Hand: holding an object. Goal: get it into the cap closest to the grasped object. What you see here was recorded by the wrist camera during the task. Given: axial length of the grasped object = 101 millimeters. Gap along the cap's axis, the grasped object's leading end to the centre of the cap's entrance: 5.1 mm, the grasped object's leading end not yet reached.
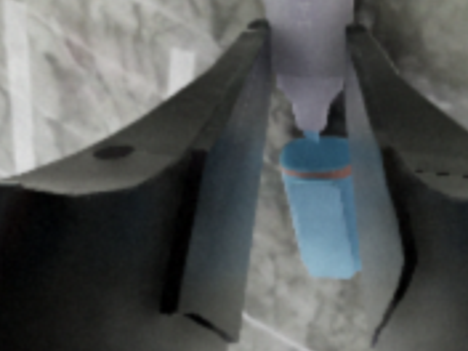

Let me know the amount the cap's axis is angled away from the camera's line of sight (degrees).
49°

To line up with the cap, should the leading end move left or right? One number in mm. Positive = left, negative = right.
0.0

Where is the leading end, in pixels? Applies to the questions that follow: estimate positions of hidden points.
[314, 140]

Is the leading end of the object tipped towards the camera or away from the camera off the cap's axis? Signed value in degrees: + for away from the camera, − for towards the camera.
3

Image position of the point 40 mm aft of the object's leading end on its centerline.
[312, 24]
